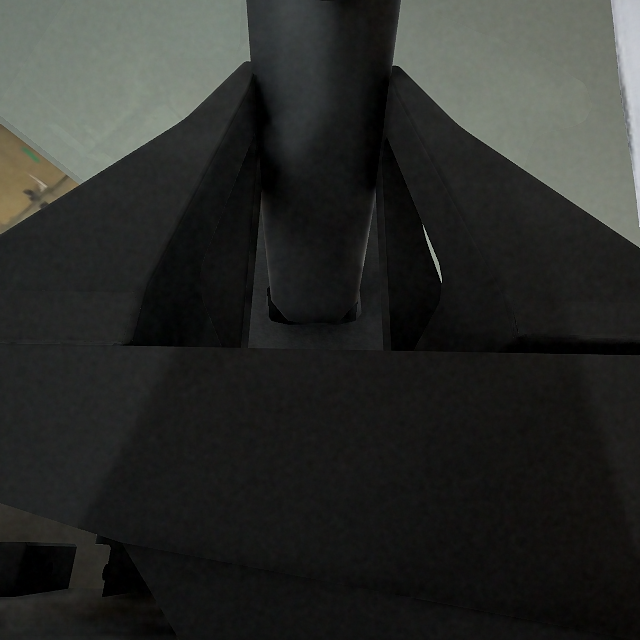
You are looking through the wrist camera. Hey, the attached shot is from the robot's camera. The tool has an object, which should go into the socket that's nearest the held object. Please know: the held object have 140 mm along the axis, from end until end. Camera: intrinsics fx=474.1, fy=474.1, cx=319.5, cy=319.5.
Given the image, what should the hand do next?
Swing the object's rear end 3 degrees nearer to the camera, pivoting on its leading end. Move the object 6.1 mm further from the camera. Then push it straight in.
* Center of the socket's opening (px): [313, 300]
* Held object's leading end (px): [313, 310]
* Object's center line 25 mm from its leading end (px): [316, 245]
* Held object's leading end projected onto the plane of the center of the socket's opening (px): [313, 315]
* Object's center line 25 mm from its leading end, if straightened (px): [314, 248]
